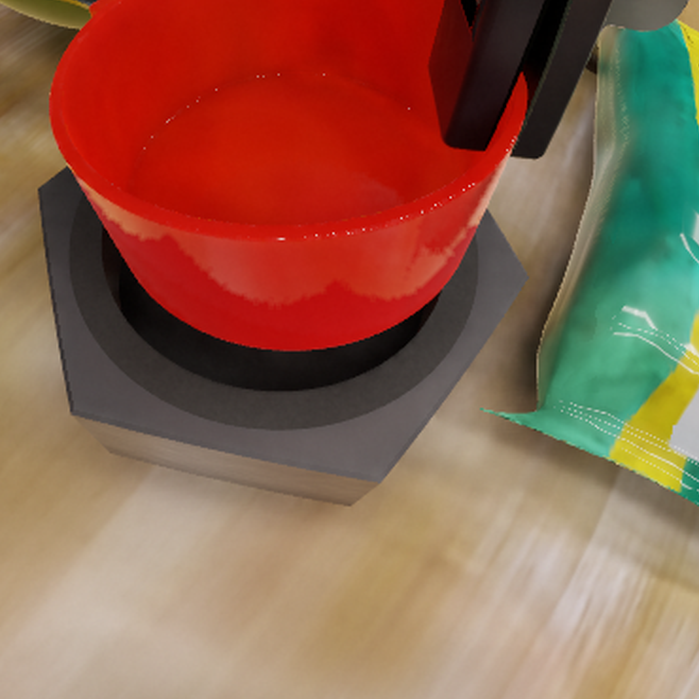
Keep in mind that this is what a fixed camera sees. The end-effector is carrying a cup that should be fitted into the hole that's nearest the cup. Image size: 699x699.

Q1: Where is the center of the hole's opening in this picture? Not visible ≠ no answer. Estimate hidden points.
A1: (276, 223)

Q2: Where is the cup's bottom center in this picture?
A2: (293, 187)

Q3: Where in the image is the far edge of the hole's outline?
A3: (285, 107)

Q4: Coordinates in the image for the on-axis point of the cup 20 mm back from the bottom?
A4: (288, 113)

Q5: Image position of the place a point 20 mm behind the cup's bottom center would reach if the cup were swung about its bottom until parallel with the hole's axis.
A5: (300, 112)

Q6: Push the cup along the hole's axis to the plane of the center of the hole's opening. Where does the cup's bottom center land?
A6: (289, 230)

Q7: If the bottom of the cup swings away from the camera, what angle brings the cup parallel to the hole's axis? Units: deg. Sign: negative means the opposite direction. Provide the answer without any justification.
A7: -1

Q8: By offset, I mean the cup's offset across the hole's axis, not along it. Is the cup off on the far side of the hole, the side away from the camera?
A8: No
